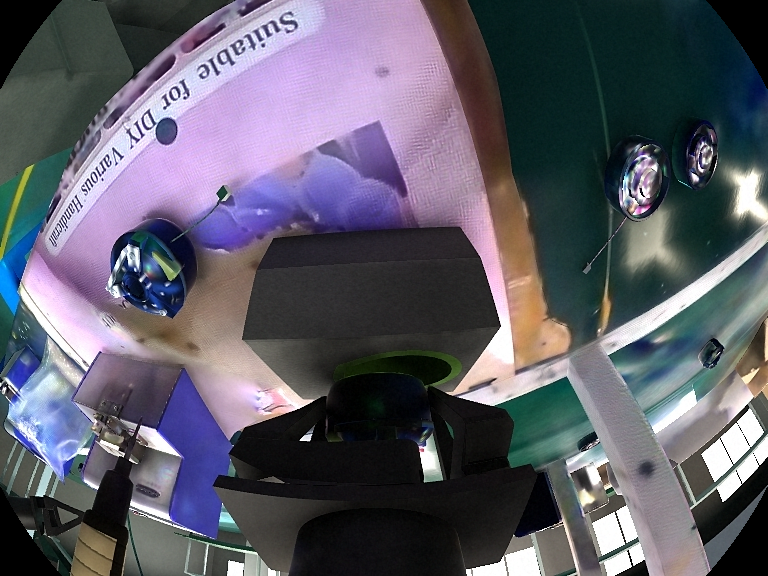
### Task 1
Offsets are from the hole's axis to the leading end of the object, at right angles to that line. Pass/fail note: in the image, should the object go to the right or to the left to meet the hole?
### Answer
To the right
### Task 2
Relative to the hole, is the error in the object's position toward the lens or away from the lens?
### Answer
Away from the lens
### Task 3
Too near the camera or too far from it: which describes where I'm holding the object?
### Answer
Too far from it.
